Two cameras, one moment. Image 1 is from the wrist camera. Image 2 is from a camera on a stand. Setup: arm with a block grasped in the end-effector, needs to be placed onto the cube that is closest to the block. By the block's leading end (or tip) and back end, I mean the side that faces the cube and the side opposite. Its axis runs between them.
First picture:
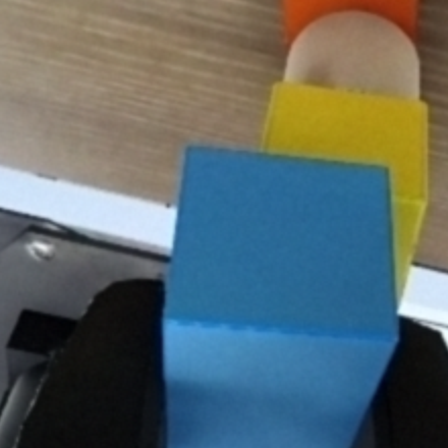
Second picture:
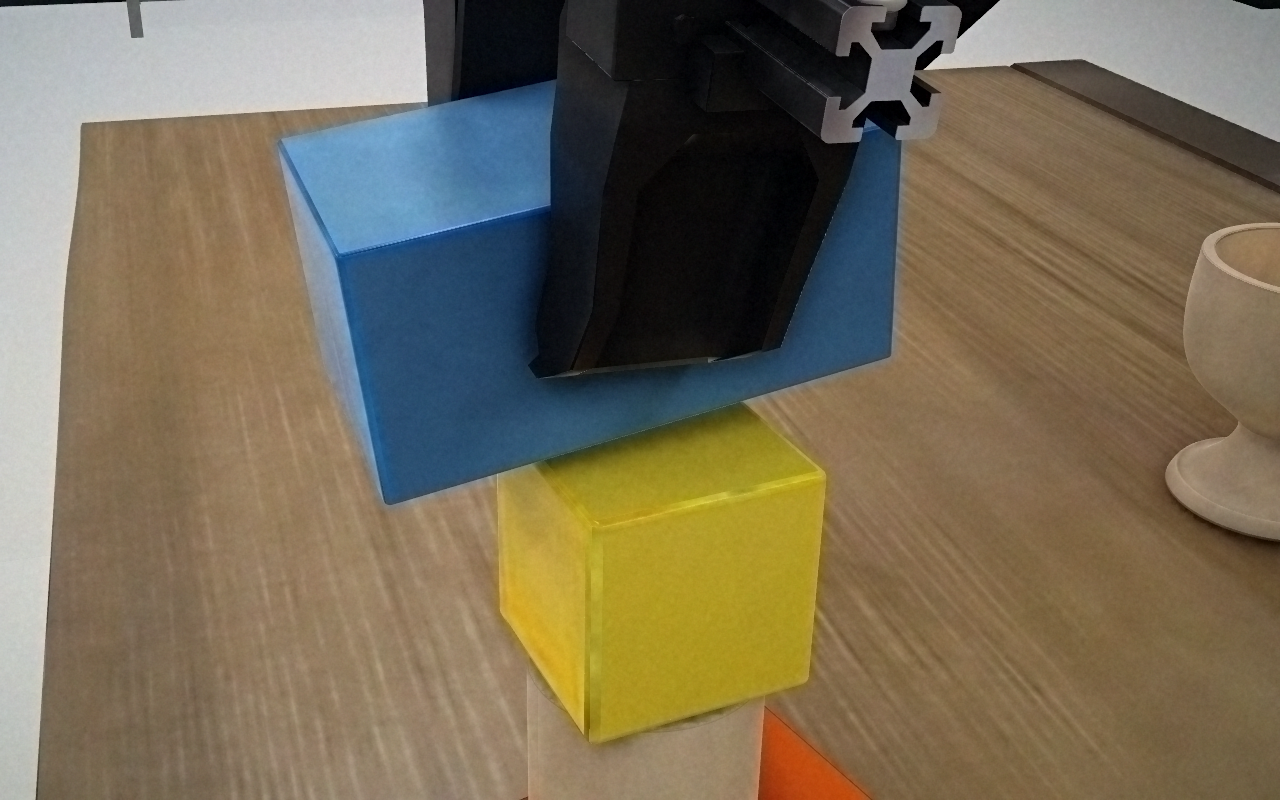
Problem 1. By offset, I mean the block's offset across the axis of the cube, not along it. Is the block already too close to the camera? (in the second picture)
No

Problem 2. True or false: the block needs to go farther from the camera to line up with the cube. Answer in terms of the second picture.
False

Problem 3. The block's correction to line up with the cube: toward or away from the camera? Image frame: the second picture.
Toward

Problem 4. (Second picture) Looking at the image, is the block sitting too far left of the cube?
Yes

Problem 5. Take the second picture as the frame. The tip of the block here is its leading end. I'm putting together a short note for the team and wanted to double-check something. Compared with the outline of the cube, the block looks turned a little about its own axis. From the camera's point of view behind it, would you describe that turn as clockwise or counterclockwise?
Clockwise

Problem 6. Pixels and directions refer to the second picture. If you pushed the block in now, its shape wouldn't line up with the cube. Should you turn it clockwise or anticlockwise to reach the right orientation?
Turn it anticlockwise.

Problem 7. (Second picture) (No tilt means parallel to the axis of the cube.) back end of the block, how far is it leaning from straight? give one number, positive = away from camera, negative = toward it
-8°

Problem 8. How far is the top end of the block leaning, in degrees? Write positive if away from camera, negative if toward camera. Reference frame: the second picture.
-8°

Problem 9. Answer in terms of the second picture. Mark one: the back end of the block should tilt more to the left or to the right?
right
